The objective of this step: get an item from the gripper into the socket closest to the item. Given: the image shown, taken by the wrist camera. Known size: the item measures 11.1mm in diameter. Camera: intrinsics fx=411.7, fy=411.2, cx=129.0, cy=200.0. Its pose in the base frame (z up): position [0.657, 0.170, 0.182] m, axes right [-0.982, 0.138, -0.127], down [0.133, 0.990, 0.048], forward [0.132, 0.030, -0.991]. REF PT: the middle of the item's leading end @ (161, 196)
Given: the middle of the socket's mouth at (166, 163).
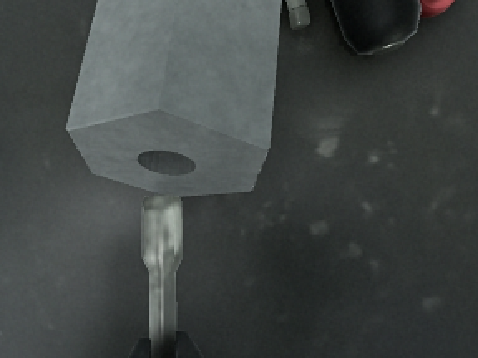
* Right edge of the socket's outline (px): (195, 168)
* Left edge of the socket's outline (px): (136, 159)
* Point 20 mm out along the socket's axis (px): (155, 229)
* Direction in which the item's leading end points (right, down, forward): [0.00, -0.99, 0.14]
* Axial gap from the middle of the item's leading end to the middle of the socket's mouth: 10 mm
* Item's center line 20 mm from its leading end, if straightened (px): (150, 266)
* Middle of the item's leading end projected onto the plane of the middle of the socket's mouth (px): (167, 163)
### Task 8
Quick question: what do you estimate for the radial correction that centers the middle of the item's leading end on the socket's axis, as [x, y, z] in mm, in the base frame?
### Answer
[0.3, 0.1, -0.4]
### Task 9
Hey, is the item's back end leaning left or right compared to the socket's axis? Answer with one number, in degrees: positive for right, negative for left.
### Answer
10
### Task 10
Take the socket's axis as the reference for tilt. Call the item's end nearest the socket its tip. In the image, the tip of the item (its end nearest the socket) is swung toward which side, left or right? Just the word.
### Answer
left
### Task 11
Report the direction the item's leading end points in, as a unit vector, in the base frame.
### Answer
[-0.11, -0.98, -0.18]
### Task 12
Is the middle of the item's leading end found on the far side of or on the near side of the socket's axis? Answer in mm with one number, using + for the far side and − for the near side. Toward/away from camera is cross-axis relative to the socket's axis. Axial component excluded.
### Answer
0
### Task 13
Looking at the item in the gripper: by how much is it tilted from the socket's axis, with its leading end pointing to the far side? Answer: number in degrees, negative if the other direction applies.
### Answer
-10
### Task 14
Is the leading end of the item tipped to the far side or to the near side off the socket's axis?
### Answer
Near side
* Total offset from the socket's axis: 0 mm
